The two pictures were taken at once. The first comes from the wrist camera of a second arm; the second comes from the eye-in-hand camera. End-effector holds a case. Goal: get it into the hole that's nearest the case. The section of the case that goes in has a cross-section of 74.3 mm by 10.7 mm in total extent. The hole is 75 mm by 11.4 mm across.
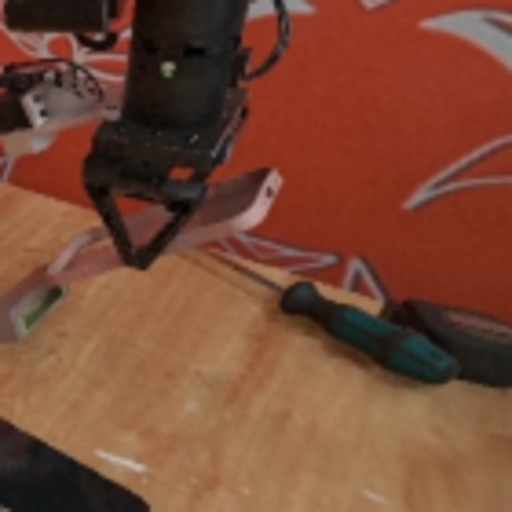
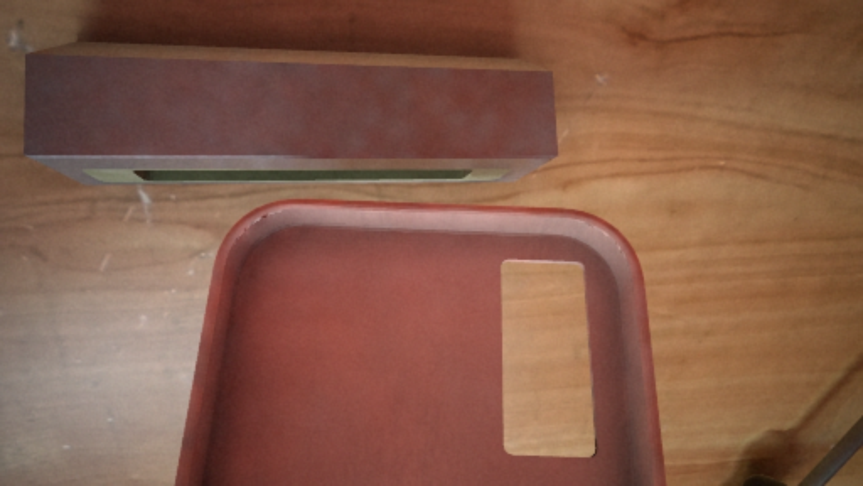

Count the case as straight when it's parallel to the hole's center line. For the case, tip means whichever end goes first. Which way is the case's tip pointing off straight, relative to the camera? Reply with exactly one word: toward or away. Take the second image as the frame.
away

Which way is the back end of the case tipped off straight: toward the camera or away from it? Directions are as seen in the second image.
The back end is tipped toward the camera.

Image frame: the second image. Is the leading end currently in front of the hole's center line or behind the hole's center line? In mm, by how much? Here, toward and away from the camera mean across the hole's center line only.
27.1 mm in front

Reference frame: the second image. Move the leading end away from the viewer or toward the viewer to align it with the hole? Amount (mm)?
27.1 mm away

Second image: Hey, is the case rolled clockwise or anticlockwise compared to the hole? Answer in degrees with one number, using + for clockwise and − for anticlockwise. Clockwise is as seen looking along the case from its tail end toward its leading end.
-10

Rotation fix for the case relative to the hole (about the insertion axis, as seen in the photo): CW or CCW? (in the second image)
CW

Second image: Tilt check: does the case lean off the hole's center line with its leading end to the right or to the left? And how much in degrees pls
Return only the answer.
6° right

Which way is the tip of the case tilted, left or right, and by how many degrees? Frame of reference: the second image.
Right, 6 degrees

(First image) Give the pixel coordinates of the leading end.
[60, 260]

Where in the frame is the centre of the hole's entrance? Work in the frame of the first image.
[43, 305]

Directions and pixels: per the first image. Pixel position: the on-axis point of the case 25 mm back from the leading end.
[88, 251]

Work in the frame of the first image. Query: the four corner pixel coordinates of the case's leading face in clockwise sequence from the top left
[71, 237], [79, 247], [49, 285], [41, 274]

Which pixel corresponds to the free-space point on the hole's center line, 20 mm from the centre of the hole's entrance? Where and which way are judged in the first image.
[69, 304]

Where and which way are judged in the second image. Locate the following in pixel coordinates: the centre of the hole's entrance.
[312, 175]

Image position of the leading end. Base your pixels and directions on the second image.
[431, 212]

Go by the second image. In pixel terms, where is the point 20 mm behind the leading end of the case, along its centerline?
[428, 316]

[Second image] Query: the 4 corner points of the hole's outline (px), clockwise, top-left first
[130, 170], [474, 169], [462, 179], [145, 181]

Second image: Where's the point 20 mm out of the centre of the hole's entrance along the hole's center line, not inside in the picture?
[315, 261]

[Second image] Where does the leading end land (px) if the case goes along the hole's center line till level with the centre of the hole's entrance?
[428, 142]

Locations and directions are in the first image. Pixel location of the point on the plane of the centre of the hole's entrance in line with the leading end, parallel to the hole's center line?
[43, 262]

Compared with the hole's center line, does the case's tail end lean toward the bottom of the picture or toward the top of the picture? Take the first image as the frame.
Up

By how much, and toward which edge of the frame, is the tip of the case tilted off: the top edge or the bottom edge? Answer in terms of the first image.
12° toward the bottom edge

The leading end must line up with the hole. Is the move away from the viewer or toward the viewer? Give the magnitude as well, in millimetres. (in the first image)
11.3 mm toward

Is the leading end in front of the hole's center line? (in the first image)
No
